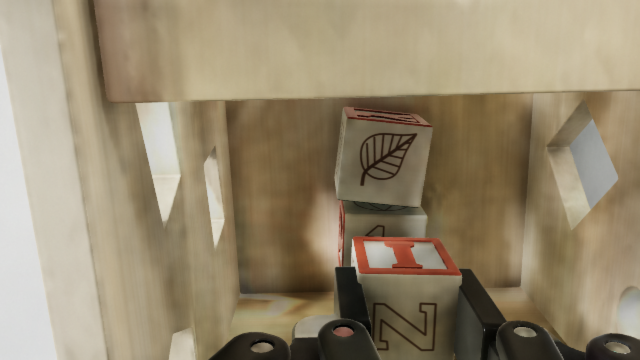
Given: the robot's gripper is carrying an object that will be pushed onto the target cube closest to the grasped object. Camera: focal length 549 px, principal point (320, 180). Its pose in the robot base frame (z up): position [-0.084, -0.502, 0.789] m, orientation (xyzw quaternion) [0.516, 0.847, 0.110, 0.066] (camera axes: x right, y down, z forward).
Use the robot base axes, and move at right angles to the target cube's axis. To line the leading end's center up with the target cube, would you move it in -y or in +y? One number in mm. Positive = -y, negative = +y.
2.9
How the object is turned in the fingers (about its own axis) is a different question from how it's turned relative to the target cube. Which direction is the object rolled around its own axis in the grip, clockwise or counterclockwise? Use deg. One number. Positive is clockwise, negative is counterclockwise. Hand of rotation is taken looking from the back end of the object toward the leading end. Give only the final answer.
1
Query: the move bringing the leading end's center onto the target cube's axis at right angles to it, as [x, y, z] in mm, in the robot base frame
[-2.0, -2.9, 0.0]
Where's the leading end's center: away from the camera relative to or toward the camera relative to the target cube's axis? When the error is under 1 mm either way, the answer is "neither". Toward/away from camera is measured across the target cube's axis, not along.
away
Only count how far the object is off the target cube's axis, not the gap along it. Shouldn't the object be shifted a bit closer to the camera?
Yes
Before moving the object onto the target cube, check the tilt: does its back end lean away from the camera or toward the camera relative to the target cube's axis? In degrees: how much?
0 degrees
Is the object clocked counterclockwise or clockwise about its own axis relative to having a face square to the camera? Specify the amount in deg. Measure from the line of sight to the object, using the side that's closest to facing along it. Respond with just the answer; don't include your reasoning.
clockwise, 20 degrees
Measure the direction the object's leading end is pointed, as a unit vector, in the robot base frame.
[0.01, -0.01, -1.00]
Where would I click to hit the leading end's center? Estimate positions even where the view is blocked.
(393, 278)
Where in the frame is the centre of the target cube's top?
(384, 253)
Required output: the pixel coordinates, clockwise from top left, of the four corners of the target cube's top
(343, 213), (428, 215), (423, 292), (340, 290)
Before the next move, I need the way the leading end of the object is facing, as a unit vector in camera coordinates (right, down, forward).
[-0.01, -0.25, 0.97]
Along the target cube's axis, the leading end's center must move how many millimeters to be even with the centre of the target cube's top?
14.6 mm
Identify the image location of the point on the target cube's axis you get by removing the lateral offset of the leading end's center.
(388, 270)
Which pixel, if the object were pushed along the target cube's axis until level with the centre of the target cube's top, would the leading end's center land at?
(388, 261)
